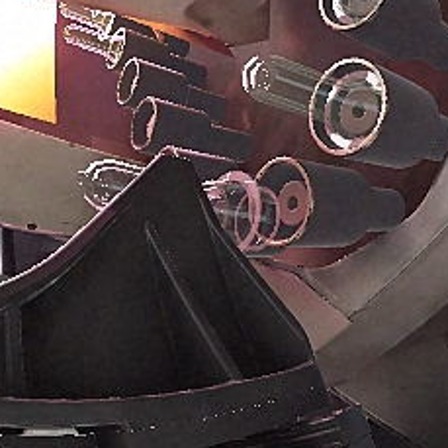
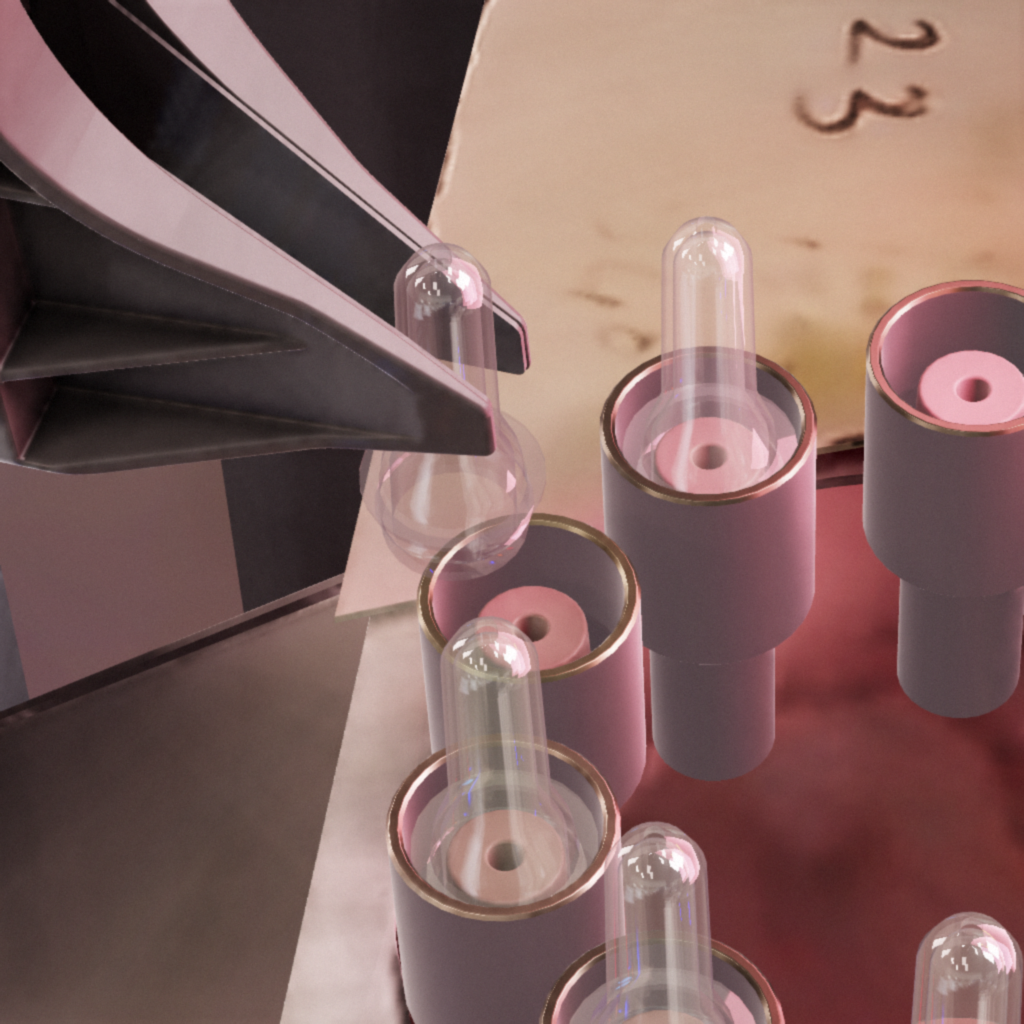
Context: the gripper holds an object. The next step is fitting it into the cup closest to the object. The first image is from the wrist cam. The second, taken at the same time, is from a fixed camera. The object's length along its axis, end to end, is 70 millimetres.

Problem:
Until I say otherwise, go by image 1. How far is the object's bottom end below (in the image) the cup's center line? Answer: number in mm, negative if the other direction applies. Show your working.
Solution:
Leading end at [255, 218], cup at [277, 201]
Gap along the axis ≈ 18.7 mm
Pushed straight in, it lands at [290, 220]
Its miss has a component of 17.9 px toward the bottom of the picture
Scale that way ≈ 2.39 px/mm
Offset = 17.9 / 2.39 = 7.5 mm
Answer: 7.5
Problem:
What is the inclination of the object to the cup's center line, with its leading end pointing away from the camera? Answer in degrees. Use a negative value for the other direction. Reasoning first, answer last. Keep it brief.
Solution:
Leading end at [255, 218]
50 mm back along its center line: [137, 193]
If it were straight, that would be at [133, 204]
The difference has a component of 1.4 px nearer to the camera
At about 1.36 px/mm, that's 1.4 / 1.36 = 1.0 mm
Its tail end leans asin(1.0 / 50) = 1° that way, so its leading end points further from the camera
Answer: 1
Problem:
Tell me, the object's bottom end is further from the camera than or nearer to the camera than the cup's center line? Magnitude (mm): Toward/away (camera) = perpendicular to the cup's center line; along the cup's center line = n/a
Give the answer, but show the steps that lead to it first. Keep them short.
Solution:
Image 1: leading end at [255, 218], cup at [277, 201]
Image 2: leading end at [455, 522], cup at [528, 594]
Let g be the gap along the axis, d the offset away from image 1's camera, and s the offset downward in image 1
s ≈ 7.5 mm
In image 1 it looks 7.2 mm out along the axis: 0.72 g + 0.69 d - 0.02 s = 7.2
In image 2 it looks -11.5 mm across the axis (right is positive): 0.83 d - 0.55 s = -11.5
Solving: g = 18.7 mm, d = -8.9 mm
Answer: Nearer, 8.9 mm
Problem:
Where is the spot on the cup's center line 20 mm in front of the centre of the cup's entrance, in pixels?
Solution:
[240, 197]
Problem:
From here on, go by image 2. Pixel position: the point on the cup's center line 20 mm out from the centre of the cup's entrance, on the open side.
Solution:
[522, 518]
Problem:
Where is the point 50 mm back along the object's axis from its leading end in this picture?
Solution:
[444, 333]
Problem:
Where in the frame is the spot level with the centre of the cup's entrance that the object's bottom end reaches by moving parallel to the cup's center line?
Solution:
[461, 593]
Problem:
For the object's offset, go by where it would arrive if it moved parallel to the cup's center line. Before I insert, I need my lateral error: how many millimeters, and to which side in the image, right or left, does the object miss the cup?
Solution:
11.5 mm, left
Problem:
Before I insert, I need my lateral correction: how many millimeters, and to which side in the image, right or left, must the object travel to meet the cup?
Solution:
11.5 mm, right
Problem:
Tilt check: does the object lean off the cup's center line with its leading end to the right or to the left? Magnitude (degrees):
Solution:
Left, 1°
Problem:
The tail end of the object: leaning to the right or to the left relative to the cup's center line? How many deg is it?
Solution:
Right, 1°
